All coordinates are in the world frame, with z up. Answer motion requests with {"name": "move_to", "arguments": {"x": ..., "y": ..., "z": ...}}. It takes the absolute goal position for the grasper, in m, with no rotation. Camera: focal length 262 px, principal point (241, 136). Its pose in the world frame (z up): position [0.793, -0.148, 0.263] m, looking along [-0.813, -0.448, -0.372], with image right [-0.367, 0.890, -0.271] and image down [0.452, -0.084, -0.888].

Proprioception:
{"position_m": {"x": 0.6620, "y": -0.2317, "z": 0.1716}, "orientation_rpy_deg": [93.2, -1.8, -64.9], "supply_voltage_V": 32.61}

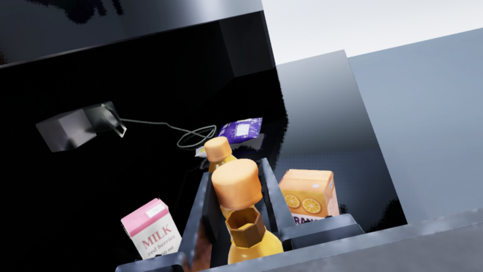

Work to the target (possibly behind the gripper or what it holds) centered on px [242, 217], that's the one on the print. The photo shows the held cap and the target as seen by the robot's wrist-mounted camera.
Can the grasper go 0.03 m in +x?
{"name": "move_to", "arguments": {"x": 0.6920, "y": -0.2317, "z": 0.1716}}
